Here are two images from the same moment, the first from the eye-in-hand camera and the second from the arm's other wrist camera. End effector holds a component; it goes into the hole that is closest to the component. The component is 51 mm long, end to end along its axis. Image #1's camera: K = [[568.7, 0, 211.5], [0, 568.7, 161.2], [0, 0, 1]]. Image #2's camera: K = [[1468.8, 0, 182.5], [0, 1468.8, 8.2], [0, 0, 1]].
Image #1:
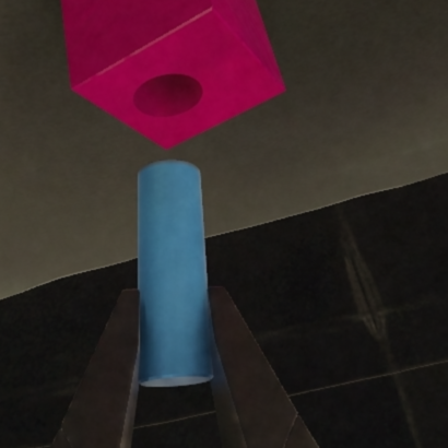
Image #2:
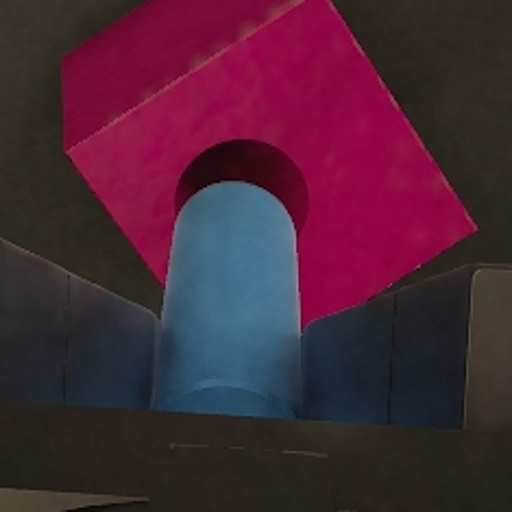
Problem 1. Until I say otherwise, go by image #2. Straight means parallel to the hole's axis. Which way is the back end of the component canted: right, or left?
It's canted left.
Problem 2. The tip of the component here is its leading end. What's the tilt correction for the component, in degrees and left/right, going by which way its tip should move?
8° left
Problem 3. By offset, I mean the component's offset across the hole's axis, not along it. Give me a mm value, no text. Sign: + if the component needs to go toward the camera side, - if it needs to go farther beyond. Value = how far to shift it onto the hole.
-8.2
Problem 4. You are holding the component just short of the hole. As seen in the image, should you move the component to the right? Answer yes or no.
Yes
